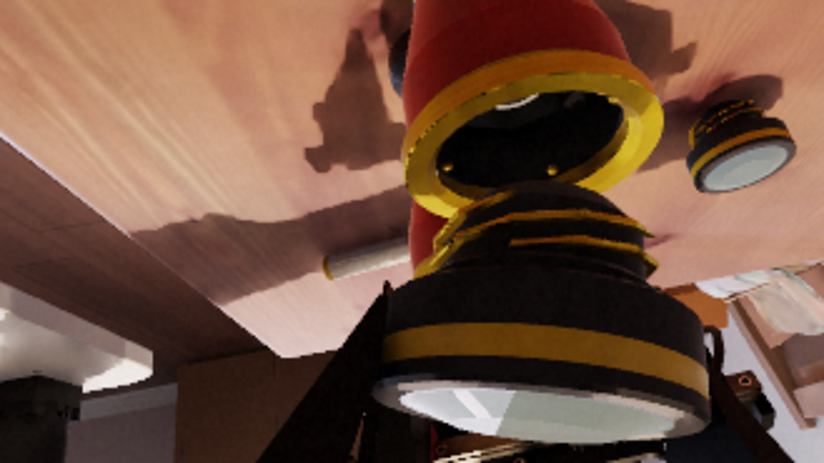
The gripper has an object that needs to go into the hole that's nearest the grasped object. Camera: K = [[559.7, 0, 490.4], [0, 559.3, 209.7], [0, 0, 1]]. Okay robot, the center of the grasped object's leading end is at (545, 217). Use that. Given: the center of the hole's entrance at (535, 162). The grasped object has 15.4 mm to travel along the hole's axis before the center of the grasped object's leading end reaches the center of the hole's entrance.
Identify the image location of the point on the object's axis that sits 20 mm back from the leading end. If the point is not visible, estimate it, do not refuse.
(539, 322)

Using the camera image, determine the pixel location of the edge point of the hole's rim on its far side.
(546, 206)

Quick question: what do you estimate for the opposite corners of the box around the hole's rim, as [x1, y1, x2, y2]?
[430, 93, 638, 212]

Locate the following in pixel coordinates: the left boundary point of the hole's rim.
(433, 190)

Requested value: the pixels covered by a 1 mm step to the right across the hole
4.9

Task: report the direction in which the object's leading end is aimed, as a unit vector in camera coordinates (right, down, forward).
[0.10, -0.88, 0.46]

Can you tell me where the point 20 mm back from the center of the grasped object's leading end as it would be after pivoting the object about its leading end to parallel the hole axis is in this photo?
(573, 321)

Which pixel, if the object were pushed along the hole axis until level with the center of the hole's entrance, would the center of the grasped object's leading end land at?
(526, 149)

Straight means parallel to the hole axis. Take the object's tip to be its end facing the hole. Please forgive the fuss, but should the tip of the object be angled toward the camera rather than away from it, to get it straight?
Yes

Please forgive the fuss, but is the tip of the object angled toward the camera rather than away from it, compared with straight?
No

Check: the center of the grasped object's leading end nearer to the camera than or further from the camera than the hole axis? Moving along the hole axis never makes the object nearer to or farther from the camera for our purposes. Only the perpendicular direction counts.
nearer

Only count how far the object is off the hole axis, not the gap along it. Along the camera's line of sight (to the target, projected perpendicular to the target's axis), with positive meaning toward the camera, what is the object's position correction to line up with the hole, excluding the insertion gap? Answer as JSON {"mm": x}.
{"mm": -5.9}

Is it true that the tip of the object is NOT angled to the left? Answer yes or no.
yes

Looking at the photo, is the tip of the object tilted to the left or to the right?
To the right.
